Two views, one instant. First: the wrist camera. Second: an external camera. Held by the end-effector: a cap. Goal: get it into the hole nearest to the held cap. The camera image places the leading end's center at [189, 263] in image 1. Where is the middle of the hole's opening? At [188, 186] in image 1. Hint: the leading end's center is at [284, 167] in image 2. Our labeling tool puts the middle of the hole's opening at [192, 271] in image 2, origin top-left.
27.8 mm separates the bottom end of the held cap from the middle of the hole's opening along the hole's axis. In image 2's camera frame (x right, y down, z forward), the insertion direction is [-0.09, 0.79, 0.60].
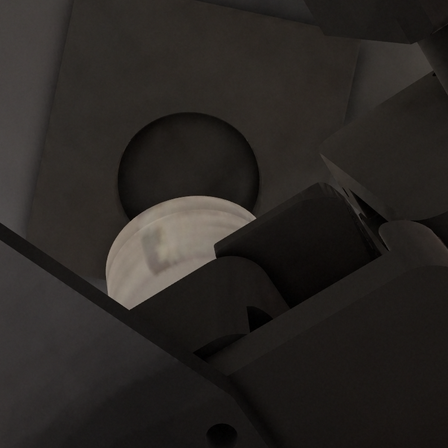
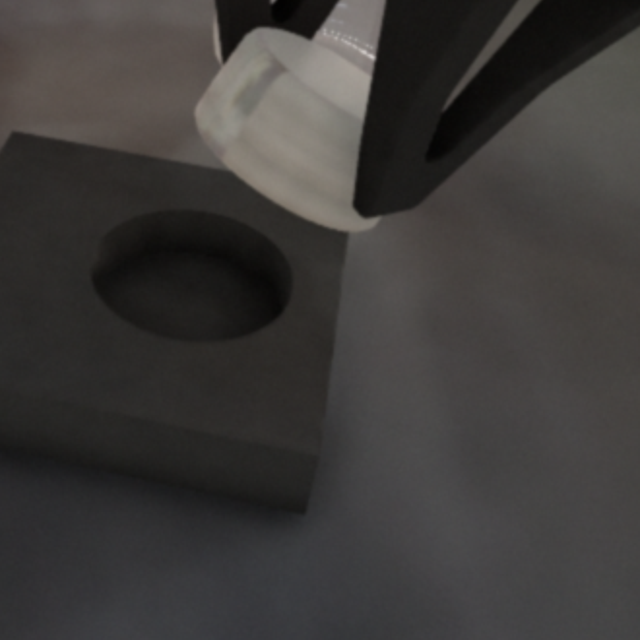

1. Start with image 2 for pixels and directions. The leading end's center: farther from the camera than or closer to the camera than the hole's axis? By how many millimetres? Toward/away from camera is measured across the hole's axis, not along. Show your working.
Leading end at [284, 167], hole at [192, 271]
Gap along the axis ≈ 27.8 mm
Pushed straight in, it lands at [265, 275]
Its miss has a component of 6.1 px farther from the camera
Scale that way ≈ 3.01 px/mm
Offset = 6.1 / 3.01 = 2.0 mm
=> farther, 2.0 mm
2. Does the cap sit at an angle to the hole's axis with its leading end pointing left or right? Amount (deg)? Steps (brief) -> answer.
Leading end at [284, 167]
20 mm back along its center line: [340, 83]
If it were straight, that would be at [299, 78]
The difference has a component of 41.9 px right
At about 5.38 px/mm, that's 41.9 / 5.38 = 7.8 mm
Its rear end leans asin(7.8 / 20) = 23° that way, so its leading end points left
=> left, 23°
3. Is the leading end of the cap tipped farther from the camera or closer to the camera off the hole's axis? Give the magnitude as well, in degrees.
closer, 12°
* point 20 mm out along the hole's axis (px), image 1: [189, 197]
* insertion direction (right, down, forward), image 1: [-0.03, -0.03, 1.00]
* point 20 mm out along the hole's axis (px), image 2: [201, 194]
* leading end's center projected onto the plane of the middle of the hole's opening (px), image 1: [188, 240]
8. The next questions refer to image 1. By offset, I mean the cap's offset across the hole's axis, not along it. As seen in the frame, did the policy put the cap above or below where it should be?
Below
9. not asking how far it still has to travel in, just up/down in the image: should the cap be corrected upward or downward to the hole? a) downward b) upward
b
